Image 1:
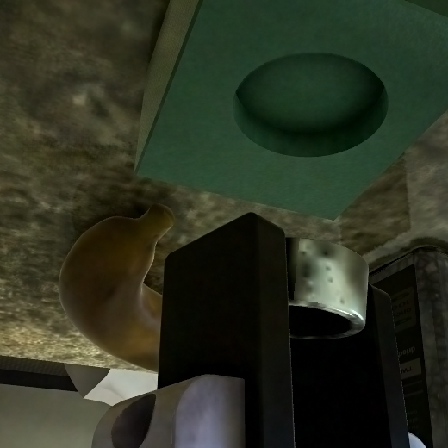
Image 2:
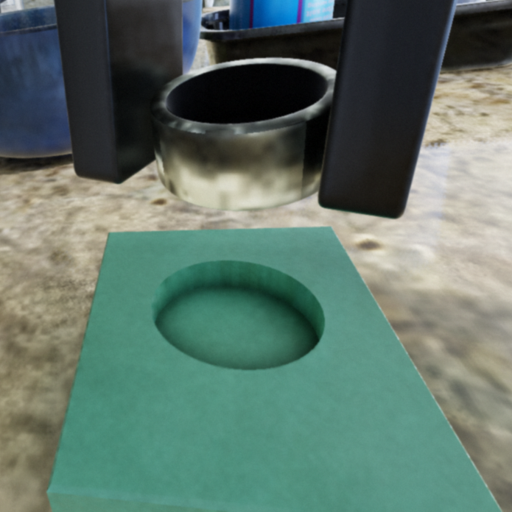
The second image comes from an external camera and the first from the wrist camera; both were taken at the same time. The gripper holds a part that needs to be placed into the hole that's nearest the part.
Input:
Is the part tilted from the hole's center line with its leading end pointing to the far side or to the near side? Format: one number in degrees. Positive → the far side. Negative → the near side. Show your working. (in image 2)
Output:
If it were straight, the part would be seen about 67° from end-on
It's seen about 60° from end-on
Its tail end leans 67 - 60 = 7° to the near side, so its leading end points to the far side
=> +7
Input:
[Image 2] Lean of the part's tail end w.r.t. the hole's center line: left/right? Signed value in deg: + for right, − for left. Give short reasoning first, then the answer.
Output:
Leading end at [242, 163]
10 mm back along its center line: [241, 96]
If it were straight, that would be at [245, 92]
The difference has a component of 3.3 px left
At about 8.15 px/mm, that's 3.3 / 8.15 = 0.4 mm
Its tail end leans asin(0.4 / 10) = 2° that way, so its leading end points right
=> -2
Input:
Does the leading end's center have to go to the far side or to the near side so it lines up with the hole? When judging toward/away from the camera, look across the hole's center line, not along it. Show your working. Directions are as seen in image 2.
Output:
Image 2: leading end at [242, 163], hole at [232, 306]
Image 1: leading end at [301, 263], hole at [310, 110]
Let g be the gap along the axis, d the offset away from image 2's camera, and s the offset to the right in image 2
s ≈ 0.7 mm
In image 2 it looks 20.2 mm out along the axis: 0.77 g + 0.64 d = 20.2
In image 1 it looks 26.1 mm out along the axis: 0.76 g - 0.53 d + 0.36 s = 26.1
Solving: g = 30.5 mm, d = -5.1 mm
=> Far side
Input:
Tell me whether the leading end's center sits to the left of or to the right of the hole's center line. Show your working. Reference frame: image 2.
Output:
Leading end at [242, 163], hole at [232, 306]
Gap along the axis ≈ 30.5 mm
Pushed straight in, it lands at [236, 325]
Its miss has a component of 4.3 px right
Scale that way ≈ 5.93 px/mm
Offset = 4.3 / 5.93 = 0.7 mm
=> Right
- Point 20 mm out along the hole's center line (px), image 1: [312, 199]
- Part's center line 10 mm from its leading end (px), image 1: [296, 317]
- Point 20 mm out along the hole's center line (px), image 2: [235, 211]
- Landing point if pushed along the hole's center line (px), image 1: [299, 126]
